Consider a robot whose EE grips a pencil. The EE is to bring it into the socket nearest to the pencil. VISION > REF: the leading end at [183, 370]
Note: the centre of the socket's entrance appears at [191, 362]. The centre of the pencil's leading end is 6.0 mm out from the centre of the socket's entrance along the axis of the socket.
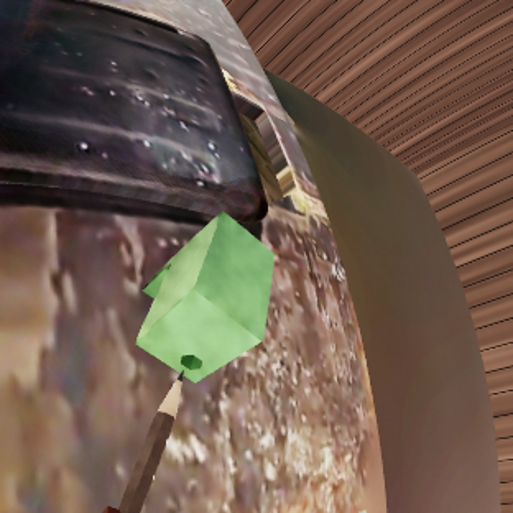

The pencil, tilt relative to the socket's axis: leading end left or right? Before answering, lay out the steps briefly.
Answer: Leading end at [183, 370]
30 mm back along its center line: [150, 457]
If it were straight, that would be at [156, 452]
The difference has a component of 5.1 px left
At about 3.45 px/mm, that's 5.1 / 3.45 = 1.5 mm
Its tail end leans asin(1.5 / 30) = 3° that way, so its leading end points right
Answer: Right
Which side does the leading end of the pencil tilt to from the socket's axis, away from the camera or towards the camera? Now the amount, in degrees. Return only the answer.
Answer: Towards, 15°
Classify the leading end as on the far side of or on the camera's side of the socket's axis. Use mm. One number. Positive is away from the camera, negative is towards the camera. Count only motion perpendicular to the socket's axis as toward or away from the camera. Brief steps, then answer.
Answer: Leading end at [183, 370], socket at [191, 362]
Gap along the axis ≈ 6.0 mm
Pushed straight in, it lands at [187, 357]
Its miss has a component of 3.9 px towards the camera
Scale that way ≈ 1.9 px/mm
Offset = 3.9 / 1.9 = 2.1 mm
Answer: -2.1
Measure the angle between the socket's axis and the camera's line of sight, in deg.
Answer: 51°
